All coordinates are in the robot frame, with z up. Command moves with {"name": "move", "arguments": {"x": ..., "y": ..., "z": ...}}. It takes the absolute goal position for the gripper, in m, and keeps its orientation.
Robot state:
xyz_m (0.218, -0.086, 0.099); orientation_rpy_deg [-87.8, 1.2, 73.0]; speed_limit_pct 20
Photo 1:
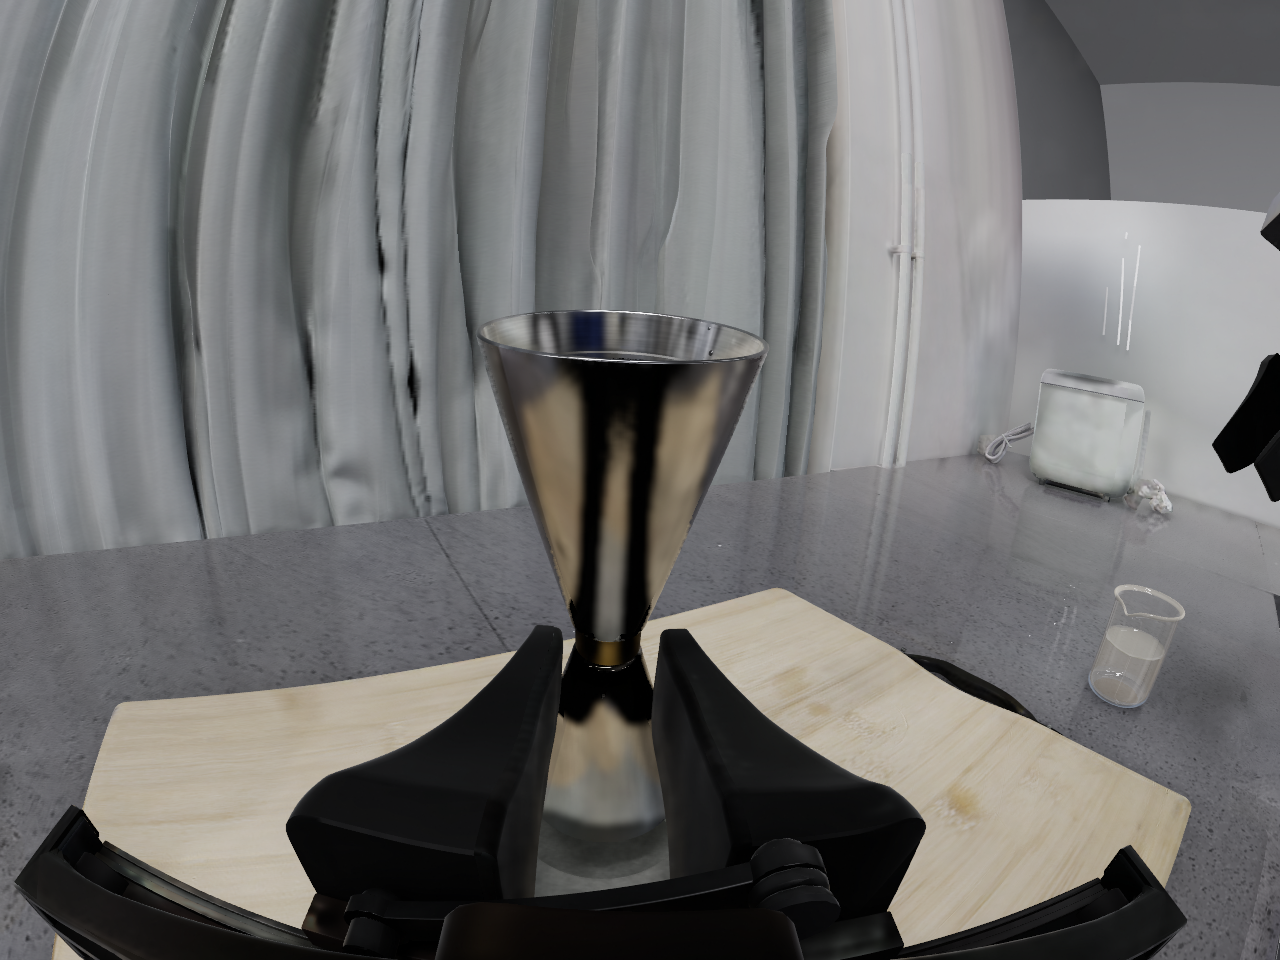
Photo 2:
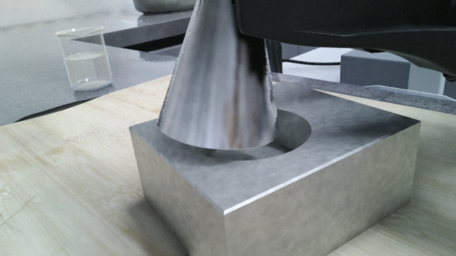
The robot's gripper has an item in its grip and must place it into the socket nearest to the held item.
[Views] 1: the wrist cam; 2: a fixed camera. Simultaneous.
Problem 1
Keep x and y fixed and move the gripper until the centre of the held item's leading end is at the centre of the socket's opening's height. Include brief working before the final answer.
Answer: Now at (0.218, -0.086, 0.099)
Move by (0.000, 0.000, -0.004)
x: 0.218 + 0.000 = 0.218
y: -0.086 + 0.000 = -0.086
z: 0.099 - 0.004 = 0.095
Final answer: {"name": "move", "arguments": {"x": 0.218, "y": -0.086, "z": 0.095}}
